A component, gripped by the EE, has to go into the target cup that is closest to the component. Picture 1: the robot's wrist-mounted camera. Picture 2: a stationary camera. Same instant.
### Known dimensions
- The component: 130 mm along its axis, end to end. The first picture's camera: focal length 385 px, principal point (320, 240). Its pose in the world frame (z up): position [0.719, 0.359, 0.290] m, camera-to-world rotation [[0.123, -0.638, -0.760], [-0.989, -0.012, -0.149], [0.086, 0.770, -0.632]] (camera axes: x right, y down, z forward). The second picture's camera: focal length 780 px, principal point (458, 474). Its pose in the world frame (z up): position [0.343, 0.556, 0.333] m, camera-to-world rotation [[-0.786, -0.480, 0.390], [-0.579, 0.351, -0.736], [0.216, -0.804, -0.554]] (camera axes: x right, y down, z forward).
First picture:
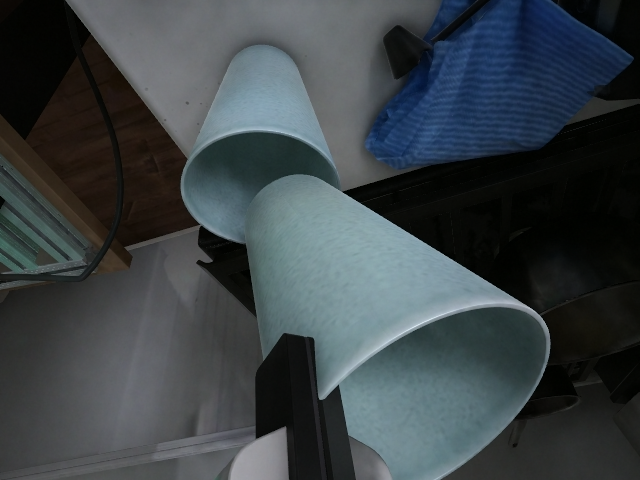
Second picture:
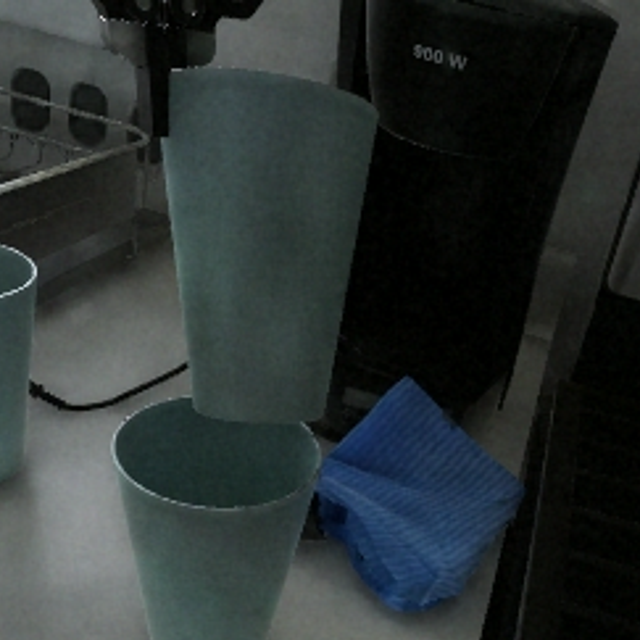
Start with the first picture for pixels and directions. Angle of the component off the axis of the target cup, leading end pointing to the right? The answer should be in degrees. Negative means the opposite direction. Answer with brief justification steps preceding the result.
Leading end at (293, 220)
50 mm back along its center line: (326, 270)
If it were straight, that would be at (297, 297)
The difference has a component of 28.0 px to the right
At about 2.14 px/mm, that's 28.0 / 2.14 = 13.1 mm
Its back end leans asin(13.1 / 50) = 15° that way, so its leading end points to the left
=> -15
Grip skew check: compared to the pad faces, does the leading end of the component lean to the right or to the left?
Left
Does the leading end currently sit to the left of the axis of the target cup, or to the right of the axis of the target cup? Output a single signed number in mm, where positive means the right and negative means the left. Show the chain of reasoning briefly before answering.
Leading end at (293, 220), target cup at (263, 196)
Gap along the axis ≈ 13.4 mm
Pushed straight in, it lands at (292, 203)
Its miss has a component of 28.9 px to the right
Scale that way ≈ 1.75 px/mm
Offset = 28.9 / 1.75 = 16.5 mm
=> 16.5
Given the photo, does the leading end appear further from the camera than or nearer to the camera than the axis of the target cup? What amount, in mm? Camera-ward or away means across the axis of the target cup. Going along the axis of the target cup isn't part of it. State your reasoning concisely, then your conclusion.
The first picture: leading end at (293, 220), target cup at (263, 196)
The second picture: leading end at (259, 414), target cup at (221, 446)
Let g be the gap along the axis, d the offset away from the first picture's camera, and s the offset to the right in the first picture
s ≈ 16.5 mm
In the first picture it looks 12.6 mm out along the axis: 0.7 g + 0.72 d - 0.04 s = 12.6
In the second picture it looks 15.5 mm out along the axis: 0.82 g - 0.4 d + 0.4 s = 15.5
Solving: g = 13.5 mm, d = 5.3 mm
=> 5.3 mm further
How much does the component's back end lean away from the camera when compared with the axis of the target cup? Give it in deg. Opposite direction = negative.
-19
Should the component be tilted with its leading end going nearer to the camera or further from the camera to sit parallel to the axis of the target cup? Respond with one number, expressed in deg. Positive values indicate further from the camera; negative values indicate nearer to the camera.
-19
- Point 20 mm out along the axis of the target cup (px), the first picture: (262, 223)
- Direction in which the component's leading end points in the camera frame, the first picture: [-0.36, -0.50, 0.79]
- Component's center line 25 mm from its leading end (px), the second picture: (261, 357)
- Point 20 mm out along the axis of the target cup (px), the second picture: (223, 408)
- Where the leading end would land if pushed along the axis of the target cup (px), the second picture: (257, 439)
